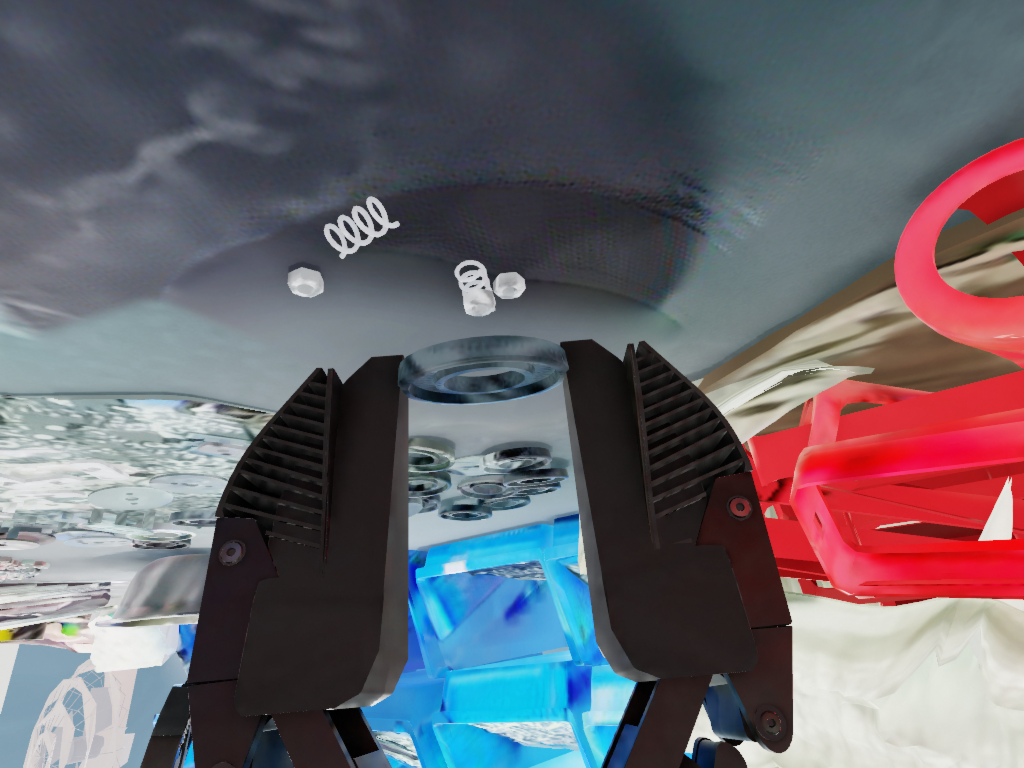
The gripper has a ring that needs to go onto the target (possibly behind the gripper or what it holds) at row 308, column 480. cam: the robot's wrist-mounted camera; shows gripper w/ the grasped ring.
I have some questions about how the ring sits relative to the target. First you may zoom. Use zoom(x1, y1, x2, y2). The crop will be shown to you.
zoom(350, 240, 630, 520)
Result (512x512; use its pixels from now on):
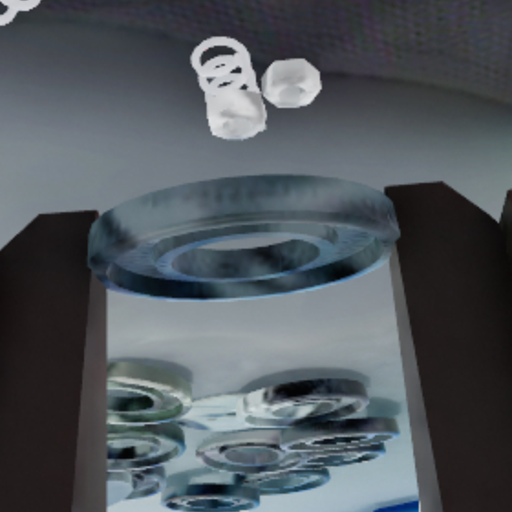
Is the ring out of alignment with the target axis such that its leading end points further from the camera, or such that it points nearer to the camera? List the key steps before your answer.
Leading end at (243, 228)
10 mm back along its center line: (249, 291)
If it were straight, that would be at (248, 287)
The difference has a component of 4.5 px further from the camera
At about 2.61 px/mm, that's 4.5 / 2.61 = 1.7 mm
Its rear end leans asin(1.7 / 10) = 10° that way, so its leading end points nearer to the camera
Answer: Nearer
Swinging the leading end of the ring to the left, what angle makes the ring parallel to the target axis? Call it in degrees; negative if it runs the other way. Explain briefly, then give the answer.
Leading end at (243, 228)
10 mm back along its center line: (249, 291)
If it were straight, that would be at (248, 287)
The difference has a component of 0.9 px to the right
At about 6.61 px/mm, that's 0.9 / 6.61 = 0.1 mm
Its rear end leans asin(0.1 / 10) = 1° that way, so its leading end points to the left
Answer: -1
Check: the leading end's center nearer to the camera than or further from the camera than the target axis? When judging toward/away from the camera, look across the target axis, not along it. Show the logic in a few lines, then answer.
Leading end at (243, 228), target at (238, 126)
Gap along the axis ≈ 20.3 mm
Pushed straight on, it lands at (234, 118)
Its miss has a component of 7.9 px nearer to the camera
Scale that way ≈ 3.37 px/mm
Offset = 7.9 / 3.37 = 2.3 mm
Answer: Nearer
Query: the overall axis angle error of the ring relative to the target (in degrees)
10°
